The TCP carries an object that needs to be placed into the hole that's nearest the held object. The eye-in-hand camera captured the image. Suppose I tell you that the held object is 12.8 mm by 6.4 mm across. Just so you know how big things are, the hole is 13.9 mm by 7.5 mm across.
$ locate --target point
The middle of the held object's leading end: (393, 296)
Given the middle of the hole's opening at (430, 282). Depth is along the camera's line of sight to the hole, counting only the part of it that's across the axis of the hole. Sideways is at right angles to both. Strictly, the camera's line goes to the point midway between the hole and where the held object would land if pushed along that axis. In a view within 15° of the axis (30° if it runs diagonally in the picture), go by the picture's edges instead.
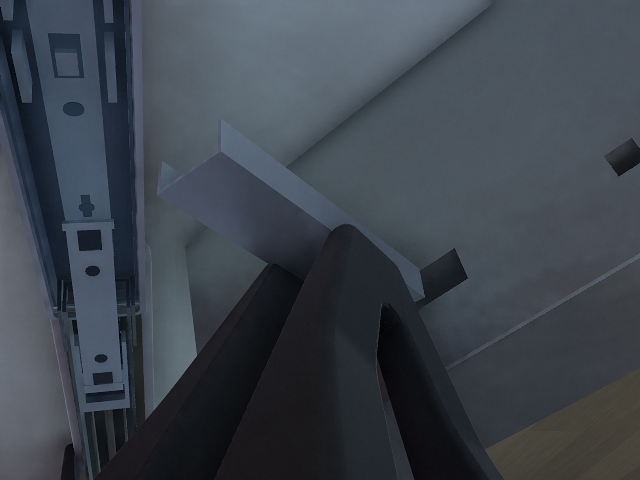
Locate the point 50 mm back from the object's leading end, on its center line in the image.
(193, 160)

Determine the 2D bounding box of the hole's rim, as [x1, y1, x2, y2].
[396, 247, 468, 317]

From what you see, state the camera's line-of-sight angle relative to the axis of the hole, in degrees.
40°

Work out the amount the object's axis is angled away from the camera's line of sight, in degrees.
43°

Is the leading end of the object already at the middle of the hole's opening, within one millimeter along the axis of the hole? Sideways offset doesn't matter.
No

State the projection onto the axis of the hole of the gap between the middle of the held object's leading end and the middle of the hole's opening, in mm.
4.3 mm

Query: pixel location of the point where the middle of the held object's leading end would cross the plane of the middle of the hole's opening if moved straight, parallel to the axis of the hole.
(405, 305)

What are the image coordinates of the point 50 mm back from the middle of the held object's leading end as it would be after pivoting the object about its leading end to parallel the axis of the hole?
(194, 166)

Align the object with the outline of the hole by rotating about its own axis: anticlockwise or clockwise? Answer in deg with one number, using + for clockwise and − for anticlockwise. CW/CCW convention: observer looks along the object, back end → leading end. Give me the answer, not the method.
-8

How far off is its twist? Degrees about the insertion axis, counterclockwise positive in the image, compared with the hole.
-8

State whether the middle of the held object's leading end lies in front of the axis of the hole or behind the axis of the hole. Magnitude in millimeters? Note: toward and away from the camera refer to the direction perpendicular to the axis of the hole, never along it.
Behind, 1.9 mm

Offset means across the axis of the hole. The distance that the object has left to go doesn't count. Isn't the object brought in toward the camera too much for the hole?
No

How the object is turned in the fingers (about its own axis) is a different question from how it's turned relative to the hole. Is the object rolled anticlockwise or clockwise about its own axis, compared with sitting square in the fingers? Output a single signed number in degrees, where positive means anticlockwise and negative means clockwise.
1

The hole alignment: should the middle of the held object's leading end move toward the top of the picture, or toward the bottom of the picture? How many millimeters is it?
Up, 6.2 mm

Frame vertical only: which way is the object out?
Toward the bottom

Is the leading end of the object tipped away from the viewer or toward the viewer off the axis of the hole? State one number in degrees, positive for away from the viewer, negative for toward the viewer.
-1

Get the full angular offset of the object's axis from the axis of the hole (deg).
1°
